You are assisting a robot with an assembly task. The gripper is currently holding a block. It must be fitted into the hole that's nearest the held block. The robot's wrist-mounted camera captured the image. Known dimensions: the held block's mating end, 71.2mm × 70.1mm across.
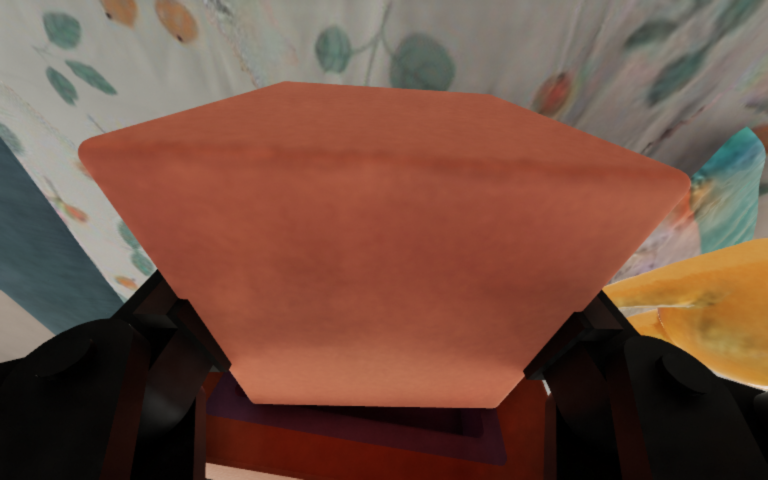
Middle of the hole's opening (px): (375, 311)
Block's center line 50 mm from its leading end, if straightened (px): (401, 196)
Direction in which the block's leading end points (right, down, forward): [-0.05, 0.79, 0.61]
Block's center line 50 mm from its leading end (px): (385, 194)

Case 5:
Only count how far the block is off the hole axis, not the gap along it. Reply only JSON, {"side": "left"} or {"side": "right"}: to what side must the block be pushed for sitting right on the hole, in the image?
{"side": "left"}
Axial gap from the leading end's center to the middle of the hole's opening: 3.2 mm

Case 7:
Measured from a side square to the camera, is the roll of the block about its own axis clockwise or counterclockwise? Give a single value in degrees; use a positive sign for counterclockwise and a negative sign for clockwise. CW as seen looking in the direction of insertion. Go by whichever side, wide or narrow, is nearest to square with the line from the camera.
2
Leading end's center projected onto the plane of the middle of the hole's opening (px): (377, 312)

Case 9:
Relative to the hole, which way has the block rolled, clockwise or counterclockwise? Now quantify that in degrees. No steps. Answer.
Counterclockwise, 6°

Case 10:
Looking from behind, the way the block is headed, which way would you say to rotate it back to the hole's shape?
Clockwise.
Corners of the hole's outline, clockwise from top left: (314, 240), (454, 265), (485, 440), (230, 395)
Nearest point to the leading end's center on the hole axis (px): (376, 306)
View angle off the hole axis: 36°
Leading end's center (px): (378, 307)
